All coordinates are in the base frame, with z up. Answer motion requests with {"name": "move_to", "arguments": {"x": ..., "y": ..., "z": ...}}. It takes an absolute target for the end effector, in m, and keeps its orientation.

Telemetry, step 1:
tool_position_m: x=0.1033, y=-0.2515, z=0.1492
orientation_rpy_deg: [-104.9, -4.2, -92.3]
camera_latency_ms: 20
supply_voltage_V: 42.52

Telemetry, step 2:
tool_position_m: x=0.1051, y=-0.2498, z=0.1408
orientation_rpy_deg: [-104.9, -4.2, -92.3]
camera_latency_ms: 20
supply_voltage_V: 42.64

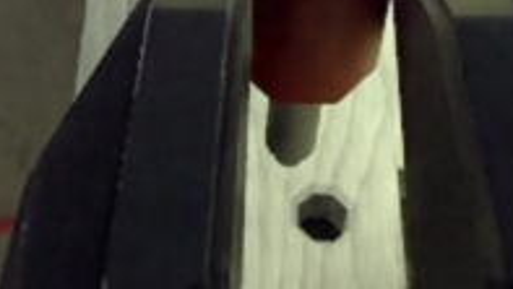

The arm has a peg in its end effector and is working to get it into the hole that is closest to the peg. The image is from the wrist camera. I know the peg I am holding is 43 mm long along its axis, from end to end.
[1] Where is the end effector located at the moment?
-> x=0.1051, y=-0.2498, z=0.1408

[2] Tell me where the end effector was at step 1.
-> x=0.1033, y=-0.2515, z=0.1492

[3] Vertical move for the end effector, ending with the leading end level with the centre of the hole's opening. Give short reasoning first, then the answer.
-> Now at x=0.1051, y=-0.2498, z=0.1408
Move by x=0.0000, y=0.0000, z=-0.0300
x: 0.1051 + 0.0000 = 0.1051
y: -0.2498 + 0.0000 = -0.2498
z: 0.1408 - 0.0300 = 0.1108
Answer: {"name": "move_to", "arguments": {"x": 0.1051, "y": -0.2498, "z": 0.1108}}
